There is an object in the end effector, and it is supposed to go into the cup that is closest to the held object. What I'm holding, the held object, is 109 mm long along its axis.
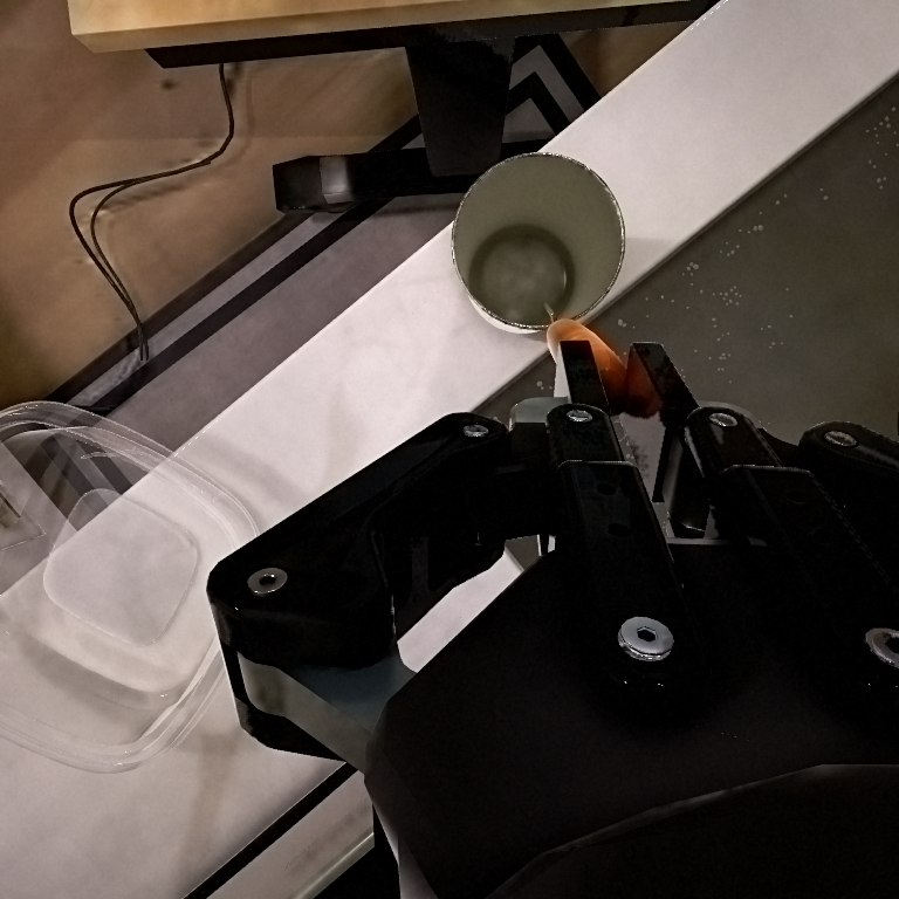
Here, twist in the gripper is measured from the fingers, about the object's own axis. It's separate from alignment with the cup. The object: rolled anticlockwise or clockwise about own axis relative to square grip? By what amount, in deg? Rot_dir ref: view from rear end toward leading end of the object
28° anticlockwise

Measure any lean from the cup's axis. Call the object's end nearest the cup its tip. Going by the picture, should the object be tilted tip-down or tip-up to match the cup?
tip-down

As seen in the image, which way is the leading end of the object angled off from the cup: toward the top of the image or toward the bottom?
top

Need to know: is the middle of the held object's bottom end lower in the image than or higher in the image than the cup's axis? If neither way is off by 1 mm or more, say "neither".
Lower

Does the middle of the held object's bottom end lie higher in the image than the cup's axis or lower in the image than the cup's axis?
Lower

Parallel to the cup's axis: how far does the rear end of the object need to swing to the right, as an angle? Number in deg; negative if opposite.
-1
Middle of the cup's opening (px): [538, 241]
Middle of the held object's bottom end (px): [553, 321]
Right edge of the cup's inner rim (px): [621, 241]
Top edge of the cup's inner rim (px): [539, 155]
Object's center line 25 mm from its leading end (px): [562, 332]
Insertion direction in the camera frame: [0.04, -0.09, 0.99]
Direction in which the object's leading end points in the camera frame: [0.02, -0.33, 0.94]
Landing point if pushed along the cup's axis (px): [552, 322]
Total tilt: 14°
